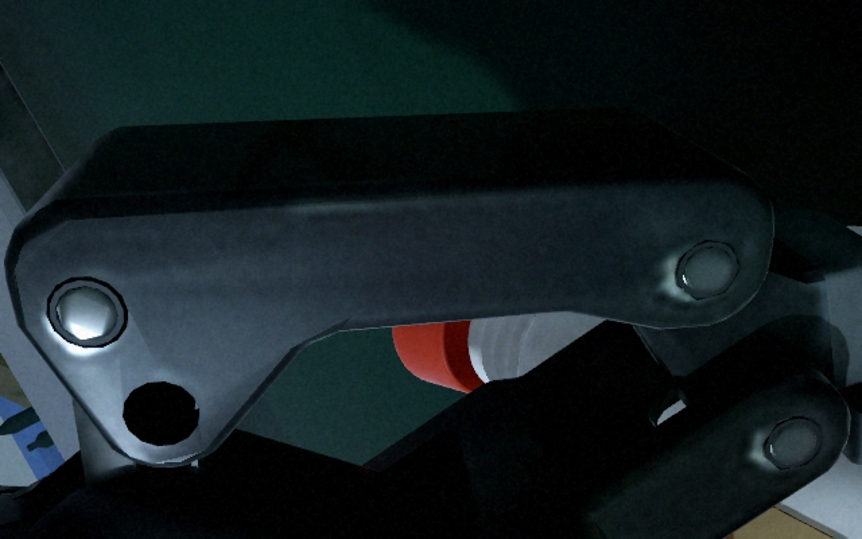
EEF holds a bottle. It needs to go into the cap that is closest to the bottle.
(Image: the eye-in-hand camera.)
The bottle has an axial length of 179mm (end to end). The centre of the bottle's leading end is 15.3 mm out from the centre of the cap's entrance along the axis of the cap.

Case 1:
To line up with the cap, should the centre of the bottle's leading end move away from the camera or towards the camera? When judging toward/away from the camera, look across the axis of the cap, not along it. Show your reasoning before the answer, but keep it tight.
Leading end at [512, 328], cap at [491, 330]
Gap along the axis ≈ 15.3 mm
Pushed straight in, it lands at [461, 319]
Its miss has a component of 31.4 px towards the camera
Scale that way ≈ 3.37 px/mm
Offset = 31.4 / 3.37 = 9.3 mm
Answer: Away
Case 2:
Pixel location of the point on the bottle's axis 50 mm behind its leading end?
[713, 412]
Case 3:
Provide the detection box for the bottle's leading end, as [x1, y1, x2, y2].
[464, 270, 557, 385]
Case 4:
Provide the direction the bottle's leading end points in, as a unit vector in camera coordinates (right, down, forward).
[-0.56, -0.21, 0.80]
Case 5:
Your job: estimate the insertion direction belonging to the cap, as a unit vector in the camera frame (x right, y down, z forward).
[-0.64, -0.08, 0.76]
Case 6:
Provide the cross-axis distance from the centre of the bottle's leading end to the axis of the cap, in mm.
9.4 mm
